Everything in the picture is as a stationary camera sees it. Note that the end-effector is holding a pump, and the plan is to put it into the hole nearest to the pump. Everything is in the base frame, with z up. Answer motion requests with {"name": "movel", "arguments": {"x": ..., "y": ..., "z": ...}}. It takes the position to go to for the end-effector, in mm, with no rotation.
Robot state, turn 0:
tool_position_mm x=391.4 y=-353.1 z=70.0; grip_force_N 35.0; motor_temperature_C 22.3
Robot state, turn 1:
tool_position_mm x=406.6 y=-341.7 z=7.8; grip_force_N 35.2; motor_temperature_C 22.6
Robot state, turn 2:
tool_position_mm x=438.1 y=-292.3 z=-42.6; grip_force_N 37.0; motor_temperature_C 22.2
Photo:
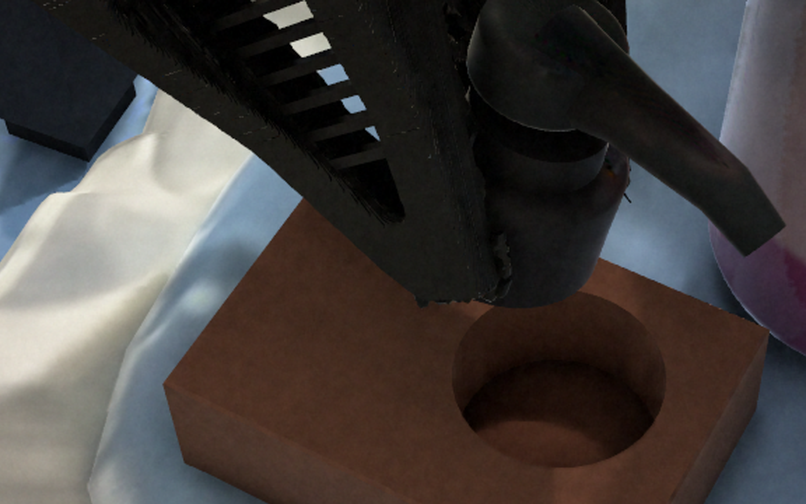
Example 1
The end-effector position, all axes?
x=438.1 y=-292.3 z=-42.6

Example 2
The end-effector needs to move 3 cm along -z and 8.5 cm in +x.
{"name": "movel", "arguments": {"x": 523.1, "y": -292.3, "z": -72.6}}

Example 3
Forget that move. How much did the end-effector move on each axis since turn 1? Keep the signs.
x=31.5 y=49.4 z=-50.4

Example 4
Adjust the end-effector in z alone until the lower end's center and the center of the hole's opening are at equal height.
{"name": "movel", "arguments": {"x": 438.1, "y": -292.3, "z": -73.6}}
